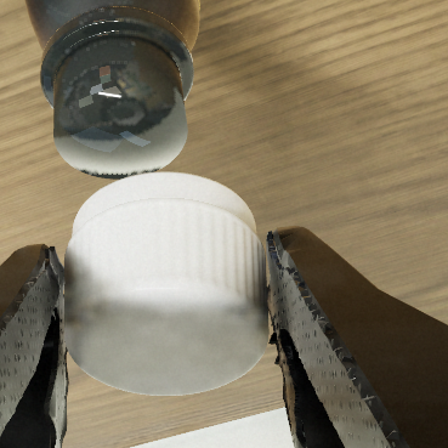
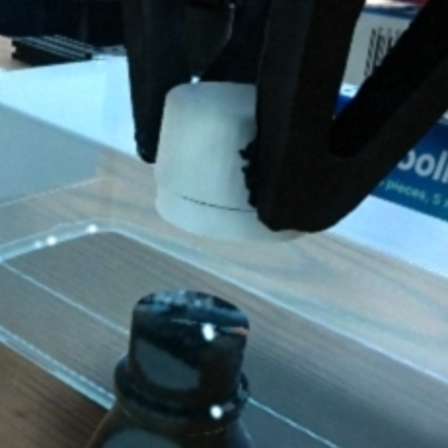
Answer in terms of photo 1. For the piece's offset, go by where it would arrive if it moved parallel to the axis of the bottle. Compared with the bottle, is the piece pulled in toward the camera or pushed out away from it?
Pulled in
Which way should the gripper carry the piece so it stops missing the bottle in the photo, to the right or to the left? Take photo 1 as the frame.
It should carry it to the left.
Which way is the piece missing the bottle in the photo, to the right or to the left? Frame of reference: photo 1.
It's missing it to the right.
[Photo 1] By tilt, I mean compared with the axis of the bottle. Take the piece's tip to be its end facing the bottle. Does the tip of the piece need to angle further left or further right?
Further left
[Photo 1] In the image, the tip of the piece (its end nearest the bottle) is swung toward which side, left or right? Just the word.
right
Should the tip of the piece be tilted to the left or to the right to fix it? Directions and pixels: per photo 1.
The tip should be tilted to the left.
